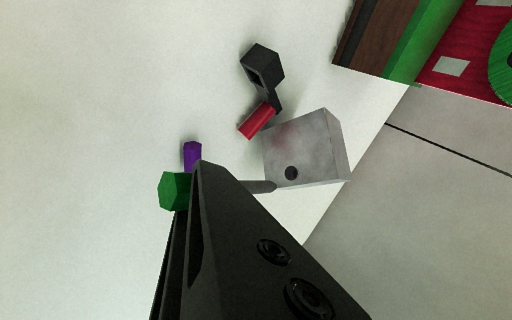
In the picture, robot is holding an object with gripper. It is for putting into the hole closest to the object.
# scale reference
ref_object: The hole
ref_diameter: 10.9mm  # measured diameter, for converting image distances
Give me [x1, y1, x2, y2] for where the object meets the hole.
[210, 130, 310, 230]
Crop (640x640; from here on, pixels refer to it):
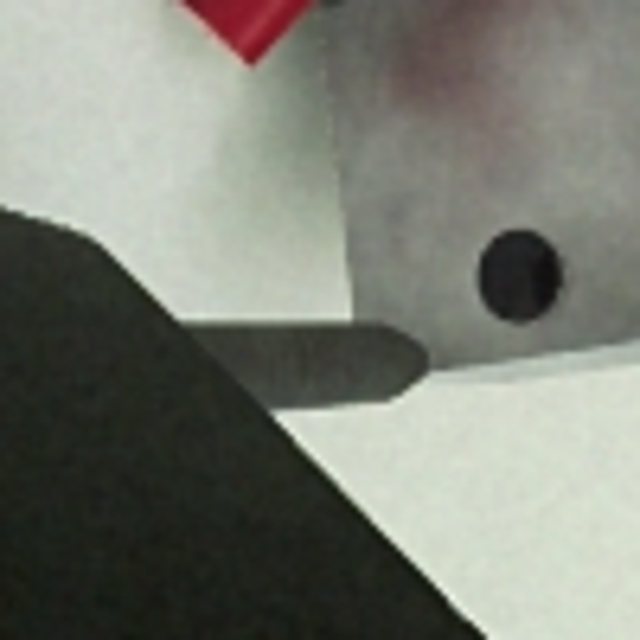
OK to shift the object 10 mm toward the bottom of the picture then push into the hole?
No. That move goes the wrong way. Shift the object 10 mm toward the top of the picture. Then guide it straight in.
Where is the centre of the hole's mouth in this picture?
(518, 276)
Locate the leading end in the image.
(412, 362)
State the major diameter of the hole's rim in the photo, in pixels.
95
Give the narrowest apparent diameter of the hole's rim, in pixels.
84
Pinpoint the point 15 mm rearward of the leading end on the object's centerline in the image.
(321, 365)
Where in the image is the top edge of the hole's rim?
(520, 228)
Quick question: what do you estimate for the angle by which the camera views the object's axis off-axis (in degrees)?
34
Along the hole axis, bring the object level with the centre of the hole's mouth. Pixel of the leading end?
(509, 363)
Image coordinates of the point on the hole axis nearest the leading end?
(421, 264)
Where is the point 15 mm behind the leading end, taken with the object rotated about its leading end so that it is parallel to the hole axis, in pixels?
(321, 360)
